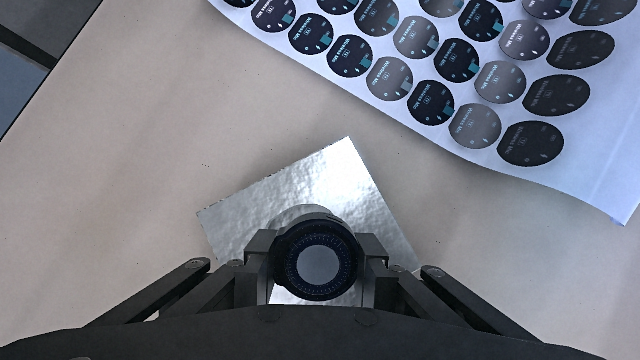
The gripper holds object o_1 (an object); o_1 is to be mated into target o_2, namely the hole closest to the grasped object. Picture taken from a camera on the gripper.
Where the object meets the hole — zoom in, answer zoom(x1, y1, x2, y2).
zoom(220, 180, 400, 360)
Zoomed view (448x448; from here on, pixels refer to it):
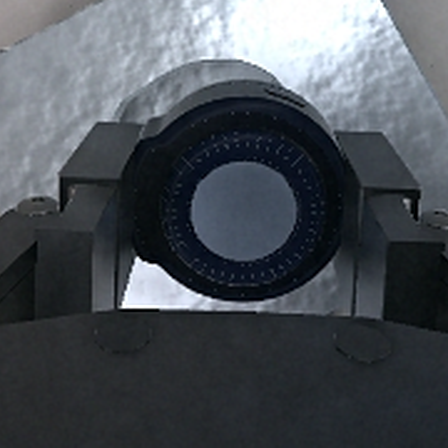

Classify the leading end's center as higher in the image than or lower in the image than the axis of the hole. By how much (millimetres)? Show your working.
Leading end at (237, 173), hole at (209, 159)
Gap along the axis ≈ 6.4 mm
Pushed straight in, it lands at (237, 169)
Its miss has a component of 9.9 px down in the image
Scale that way ≈ 6.51 px/mm
Offset = 9.9 / 6.51 = 1.5 mm
Final answer: 1.5 mm lower

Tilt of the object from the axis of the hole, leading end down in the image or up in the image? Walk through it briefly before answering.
Leading end at (237, 173)
10 mm back along its center line: (236, 204)
If it were straight, that would be at (235, 181)
The difference has a component of 22.8 px down in the image
At about 7.75 px/mm, that's 22.8 / 7.75 = 2.9 mm
Its rear end leans asin(2.9 / 10) = 17° that way, so its leading end points up in the image
Final answer: up

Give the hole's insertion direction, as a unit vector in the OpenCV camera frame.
[0.00, 0.15, 0.99]

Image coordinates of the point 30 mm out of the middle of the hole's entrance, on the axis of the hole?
(194, 182)

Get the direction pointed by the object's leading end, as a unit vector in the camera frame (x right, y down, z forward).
[-0.01, -0.15, 0.99]
